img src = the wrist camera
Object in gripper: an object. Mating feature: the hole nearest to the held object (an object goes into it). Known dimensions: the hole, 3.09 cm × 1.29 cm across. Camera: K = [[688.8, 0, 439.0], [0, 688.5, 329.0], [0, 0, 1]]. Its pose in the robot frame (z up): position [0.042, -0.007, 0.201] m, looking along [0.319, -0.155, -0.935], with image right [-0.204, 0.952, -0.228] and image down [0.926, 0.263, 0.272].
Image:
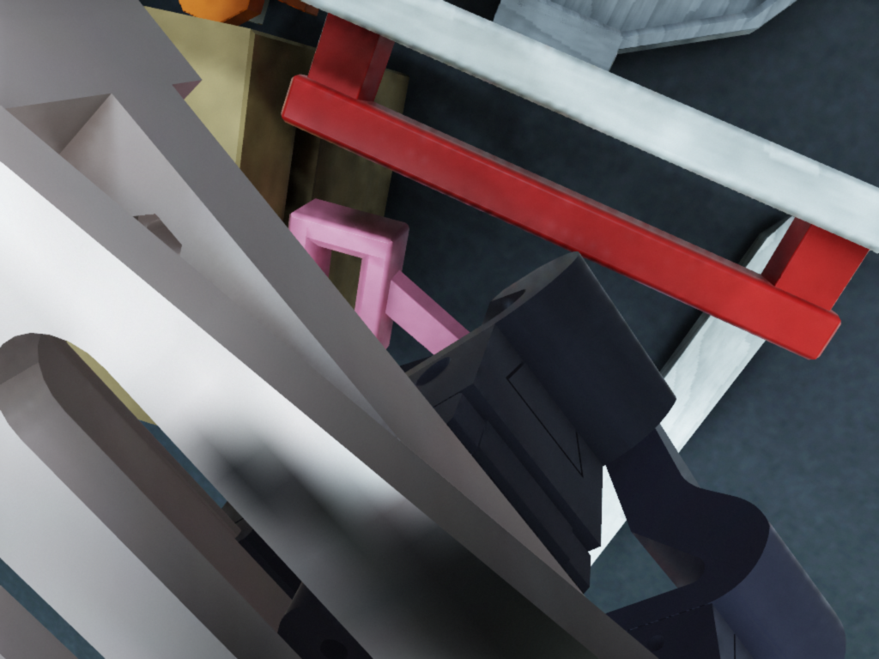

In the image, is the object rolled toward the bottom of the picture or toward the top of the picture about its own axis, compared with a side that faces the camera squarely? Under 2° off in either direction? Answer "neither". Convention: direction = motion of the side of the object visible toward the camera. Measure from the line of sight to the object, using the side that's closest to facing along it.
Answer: down
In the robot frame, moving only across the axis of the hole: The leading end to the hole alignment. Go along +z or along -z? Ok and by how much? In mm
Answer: -z, 1.3 mm
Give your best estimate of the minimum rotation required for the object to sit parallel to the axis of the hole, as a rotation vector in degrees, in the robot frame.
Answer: [0, 0, 1]
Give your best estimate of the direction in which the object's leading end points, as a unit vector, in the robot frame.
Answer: [-0.02, -1.00, 0.01]
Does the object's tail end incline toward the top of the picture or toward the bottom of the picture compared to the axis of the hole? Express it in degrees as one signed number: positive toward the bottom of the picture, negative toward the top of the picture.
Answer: 1
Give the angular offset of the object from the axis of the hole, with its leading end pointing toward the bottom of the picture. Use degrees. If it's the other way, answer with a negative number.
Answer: -1
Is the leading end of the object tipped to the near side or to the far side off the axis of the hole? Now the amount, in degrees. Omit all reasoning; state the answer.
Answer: near side, 1°
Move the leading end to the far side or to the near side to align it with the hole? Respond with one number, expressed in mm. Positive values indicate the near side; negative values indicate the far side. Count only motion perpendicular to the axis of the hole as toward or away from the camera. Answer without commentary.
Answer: 2.4
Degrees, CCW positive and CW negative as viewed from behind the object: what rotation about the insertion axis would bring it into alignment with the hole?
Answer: -9°
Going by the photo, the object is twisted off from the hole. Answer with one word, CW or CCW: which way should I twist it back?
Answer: CW
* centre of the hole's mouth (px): (299, 199)
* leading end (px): (294, 270)
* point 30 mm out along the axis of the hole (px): (436, 234)
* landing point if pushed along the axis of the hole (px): (287, 268)
